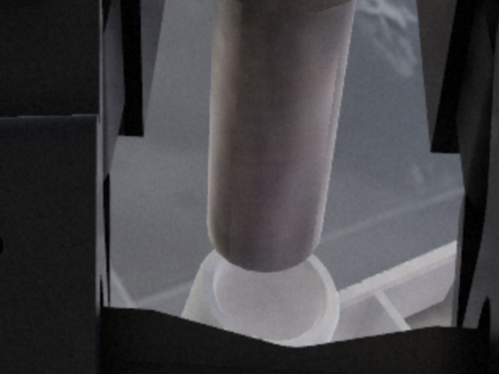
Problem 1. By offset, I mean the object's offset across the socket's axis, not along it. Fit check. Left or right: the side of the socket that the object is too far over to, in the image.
Left
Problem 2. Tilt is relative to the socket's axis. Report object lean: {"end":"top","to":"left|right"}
{"end":"top","to":"left"}
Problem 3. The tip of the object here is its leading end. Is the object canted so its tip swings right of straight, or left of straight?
Right
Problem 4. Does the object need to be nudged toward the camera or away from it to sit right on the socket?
Away from it
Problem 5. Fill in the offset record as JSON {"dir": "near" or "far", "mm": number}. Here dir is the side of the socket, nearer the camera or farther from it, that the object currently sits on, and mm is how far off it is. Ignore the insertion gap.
{"dir": "near", "mm": 2.3}
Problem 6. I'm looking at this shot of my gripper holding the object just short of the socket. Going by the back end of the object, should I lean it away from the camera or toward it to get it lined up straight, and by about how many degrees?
Away from the camera, 6°
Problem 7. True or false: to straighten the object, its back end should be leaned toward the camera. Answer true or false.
false
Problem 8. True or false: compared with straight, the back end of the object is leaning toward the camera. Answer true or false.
true
